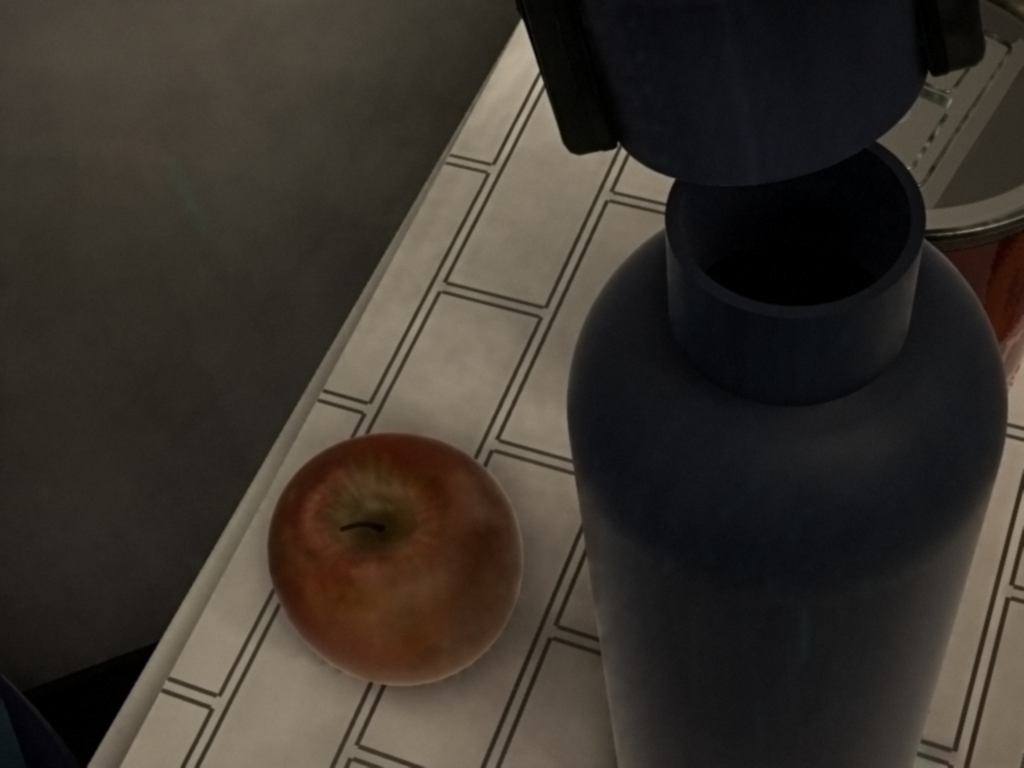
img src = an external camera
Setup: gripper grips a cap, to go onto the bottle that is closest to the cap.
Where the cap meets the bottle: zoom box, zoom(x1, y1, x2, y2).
zoom(504, 0, 1024, 520)
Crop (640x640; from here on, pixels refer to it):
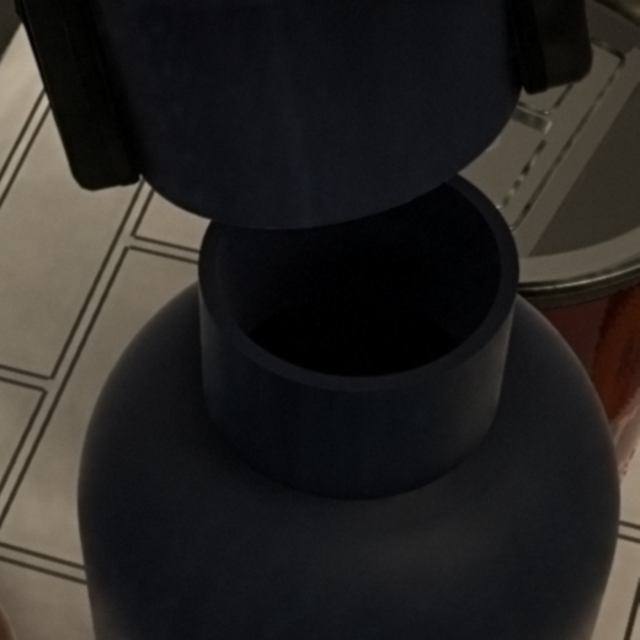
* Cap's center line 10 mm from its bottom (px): (306, 26)
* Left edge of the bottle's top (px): (197, 259)
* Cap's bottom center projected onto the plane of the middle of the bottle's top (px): (318, 234)

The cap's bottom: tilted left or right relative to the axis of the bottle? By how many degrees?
Right, 11°
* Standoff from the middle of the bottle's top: 0.021 m
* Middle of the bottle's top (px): (356, 263)

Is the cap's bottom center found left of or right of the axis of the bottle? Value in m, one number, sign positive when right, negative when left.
-0.005

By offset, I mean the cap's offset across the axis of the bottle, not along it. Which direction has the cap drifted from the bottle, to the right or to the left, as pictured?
It has drifted to the left.

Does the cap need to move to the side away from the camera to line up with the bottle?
No

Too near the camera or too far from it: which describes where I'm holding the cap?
Too far from it.

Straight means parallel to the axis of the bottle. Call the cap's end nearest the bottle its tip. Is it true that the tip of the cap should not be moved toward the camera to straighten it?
Yes
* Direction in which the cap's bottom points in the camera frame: [0.27, 0.68, 0.68]
